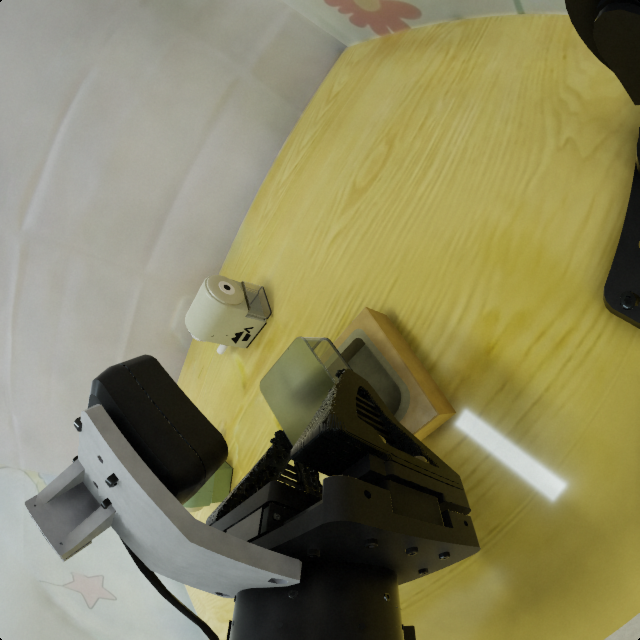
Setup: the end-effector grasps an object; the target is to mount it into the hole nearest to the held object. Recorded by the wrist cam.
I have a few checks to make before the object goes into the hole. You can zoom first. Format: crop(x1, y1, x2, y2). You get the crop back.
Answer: crop(260, 300, 450, 490)
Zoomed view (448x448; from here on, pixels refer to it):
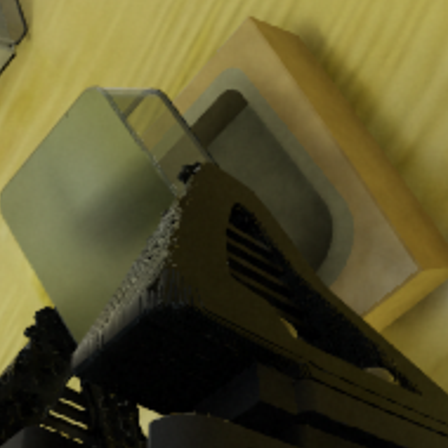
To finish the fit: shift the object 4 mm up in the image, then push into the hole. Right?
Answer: Not yet. Tilt the object's tail end 10° up in the image and 9° away from the camera, pivoting on its leading end. Then make that move, and guide it straight in.
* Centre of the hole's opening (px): (225, 216)
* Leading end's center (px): (160, 228)
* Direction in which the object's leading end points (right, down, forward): [0.61, 0.06, 0.79]
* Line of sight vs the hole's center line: 40°
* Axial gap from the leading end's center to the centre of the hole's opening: 25 mm
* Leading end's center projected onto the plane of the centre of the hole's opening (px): (224, 231)
